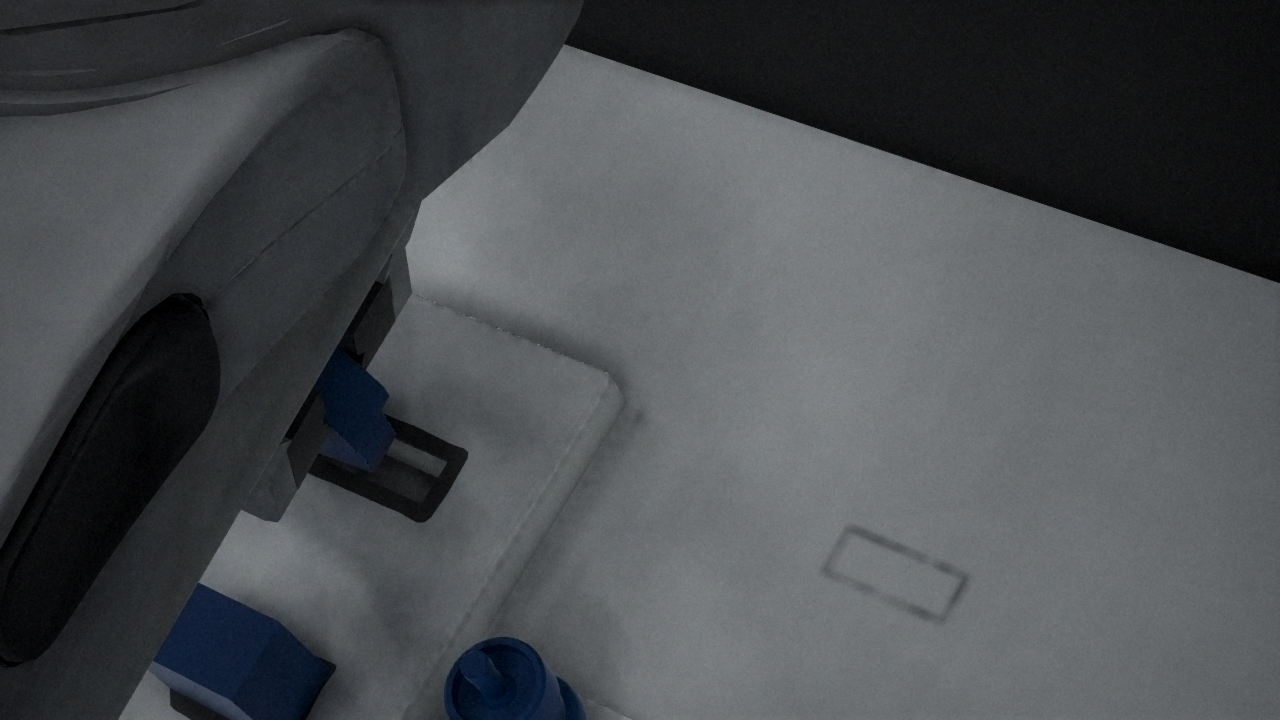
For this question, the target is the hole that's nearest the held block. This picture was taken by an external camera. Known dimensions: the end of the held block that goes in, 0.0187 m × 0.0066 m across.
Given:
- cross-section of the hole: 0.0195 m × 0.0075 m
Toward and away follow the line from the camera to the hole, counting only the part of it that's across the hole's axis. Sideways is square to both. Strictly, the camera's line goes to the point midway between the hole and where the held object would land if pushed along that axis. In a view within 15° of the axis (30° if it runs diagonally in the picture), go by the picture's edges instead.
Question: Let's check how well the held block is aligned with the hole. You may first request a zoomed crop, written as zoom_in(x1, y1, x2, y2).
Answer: zoom_in(170, 280, 510, 620)
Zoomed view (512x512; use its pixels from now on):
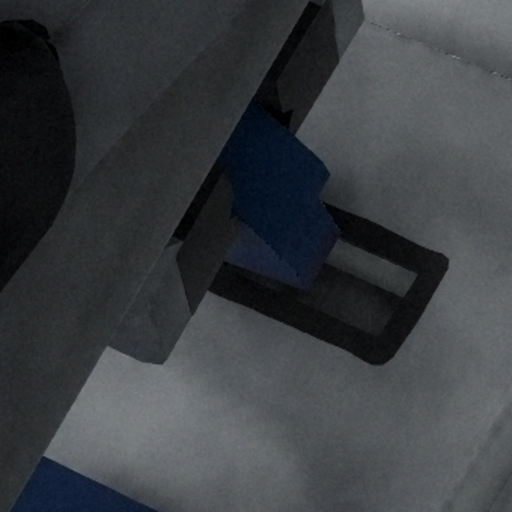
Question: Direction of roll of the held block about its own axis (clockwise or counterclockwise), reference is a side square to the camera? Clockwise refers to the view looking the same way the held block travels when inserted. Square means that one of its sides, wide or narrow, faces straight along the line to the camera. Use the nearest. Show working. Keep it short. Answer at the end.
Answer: Across its leading end, its midline runs from [225, 261] to [258, 203]
Square to the camera, that would run from [212, 251] to [271, 212]
So it's rolled about 31° counterclockwise
=> Counterclockwise
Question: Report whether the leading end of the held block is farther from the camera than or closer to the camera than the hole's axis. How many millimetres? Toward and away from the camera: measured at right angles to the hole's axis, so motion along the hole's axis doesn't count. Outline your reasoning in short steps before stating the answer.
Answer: Leading end at [241, 232], hole at [319, 268]
Gap along the axis ≈ 3.8 mm
Pushed straight in, it lands at [257, 250]
Its miss has a component of 53.5 px farther from the camera
Scale that way ≈ 8.54 px/mm
Offset = 53.5 / 8.54 = 6.3 mm
=> 6.3 mm farther
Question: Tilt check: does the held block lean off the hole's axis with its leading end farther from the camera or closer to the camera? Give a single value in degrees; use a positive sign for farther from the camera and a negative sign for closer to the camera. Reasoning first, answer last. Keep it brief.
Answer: If it were straight, the held block would be seen about 37° from end-on
It's seen about 34° from end-on
Its back end leans 37 - 34 = 3° closer to the camera, so its leading end points farther from the camera
=> +3
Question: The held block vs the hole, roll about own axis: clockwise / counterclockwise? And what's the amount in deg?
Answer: 5° counterclockwise
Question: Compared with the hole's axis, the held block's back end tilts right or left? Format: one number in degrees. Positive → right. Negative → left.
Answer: +4
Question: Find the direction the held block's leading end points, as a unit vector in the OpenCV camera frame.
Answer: [0.21, 0.49, 0.85]
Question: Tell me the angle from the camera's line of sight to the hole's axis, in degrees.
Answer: 36
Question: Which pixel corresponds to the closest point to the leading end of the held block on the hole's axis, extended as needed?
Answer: [304, 250]
